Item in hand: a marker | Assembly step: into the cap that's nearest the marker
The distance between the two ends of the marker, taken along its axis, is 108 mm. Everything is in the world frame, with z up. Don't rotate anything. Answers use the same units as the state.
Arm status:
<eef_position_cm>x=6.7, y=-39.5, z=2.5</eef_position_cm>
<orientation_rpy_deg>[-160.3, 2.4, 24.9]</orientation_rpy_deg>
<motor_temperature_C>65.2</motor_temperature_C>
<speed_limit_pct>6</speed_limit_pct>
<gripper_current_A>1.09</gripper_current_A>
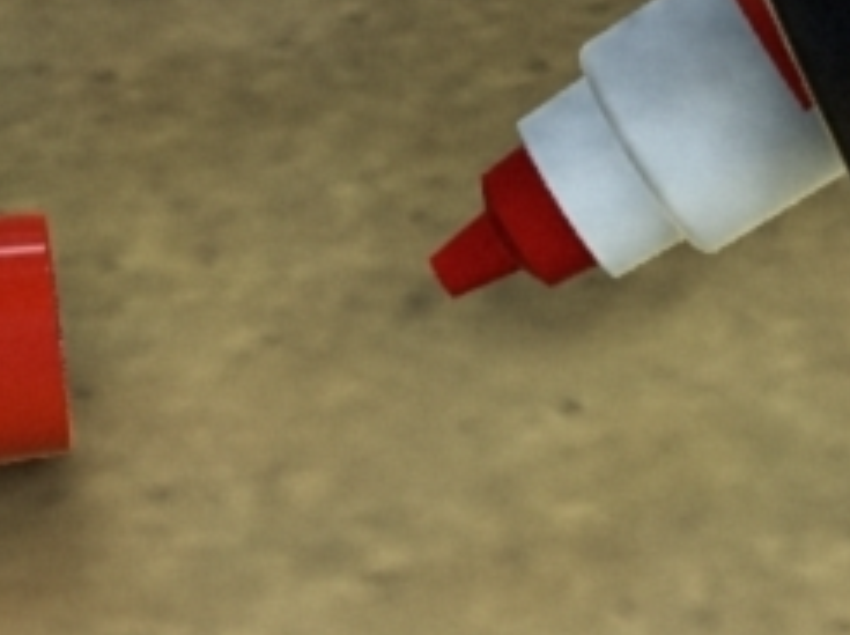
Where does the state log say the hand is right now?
x=6.7, y=-39.5, z=2.5
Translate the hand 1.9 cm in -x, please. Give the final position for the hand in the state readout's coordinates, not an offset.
x=4.8, y=-39.5, z=2.5
